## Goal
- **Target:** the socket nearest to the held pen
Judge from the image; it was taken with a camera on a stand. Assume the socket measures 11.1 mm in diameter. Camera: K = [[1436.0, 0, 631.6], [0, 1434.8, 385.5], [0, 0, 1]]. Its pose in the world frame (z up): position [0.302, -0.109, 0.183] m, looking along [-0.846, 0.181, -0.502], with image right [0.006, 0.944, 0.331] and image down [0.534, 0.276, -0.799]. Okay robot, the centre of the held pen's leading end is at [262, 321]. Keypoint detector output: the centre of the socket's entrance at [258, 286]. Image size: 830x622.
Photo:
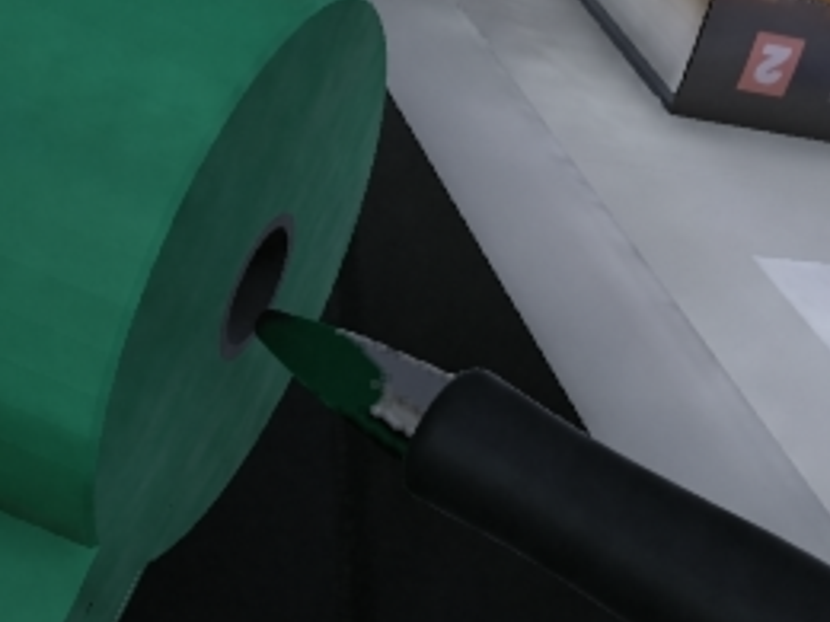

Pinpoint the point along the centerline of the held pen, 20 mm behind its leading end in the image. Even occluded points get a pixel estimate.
[460, 438]
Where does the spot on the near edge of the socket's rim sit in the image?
[241, 279]
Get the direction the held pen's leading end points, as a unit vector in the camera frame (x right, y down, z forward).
[-0.85, -0.48, 0.21]
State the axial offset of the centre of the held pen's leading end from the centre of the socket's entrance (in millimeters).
2.4
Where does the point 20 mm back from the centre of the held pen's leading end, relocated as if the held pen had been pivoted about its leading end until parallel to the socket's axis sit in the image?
[483, 414]
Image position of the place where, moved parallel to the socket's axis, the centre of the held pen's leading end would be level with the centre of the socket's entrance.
[236, 310]
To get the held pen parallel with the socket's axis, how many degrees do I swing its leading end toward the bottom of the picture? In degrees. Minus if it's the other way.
7.2
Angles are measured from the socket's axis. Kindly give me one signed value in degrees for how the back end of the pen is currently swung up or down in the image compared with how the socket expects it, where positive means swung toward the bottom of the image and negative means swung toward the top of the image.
+7.2°
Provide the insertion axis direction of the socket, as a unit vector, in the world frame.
[-0.22, -0.98, 0.00]
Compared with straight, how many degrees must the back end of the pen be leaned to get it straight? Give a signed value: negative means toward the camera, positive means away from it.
+11.1°
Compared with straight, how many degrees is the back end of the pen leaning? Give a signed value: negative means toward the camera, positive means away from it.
-11.1°
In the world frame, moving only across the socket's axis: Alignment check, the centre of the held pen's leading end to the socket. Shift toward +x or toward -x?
-x
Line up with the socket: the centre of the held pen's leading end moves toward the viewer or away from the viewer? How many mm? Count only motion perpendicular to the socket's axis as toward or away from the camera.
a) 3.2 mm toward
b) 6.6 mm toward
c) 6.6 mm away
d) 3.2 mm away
d
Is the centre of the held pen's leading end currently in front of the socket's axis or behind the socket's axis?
In front
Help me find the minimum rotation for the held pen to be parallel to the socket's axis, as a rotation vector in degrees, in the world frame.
[0, 0, 13]
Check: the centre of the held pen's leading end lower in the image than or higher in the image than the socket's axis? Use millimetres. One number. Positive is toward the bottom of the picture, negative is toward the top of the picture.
2.6
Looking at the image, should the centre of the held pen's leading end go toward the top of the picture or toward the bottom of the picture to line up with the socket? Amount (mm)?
2.6 mm up
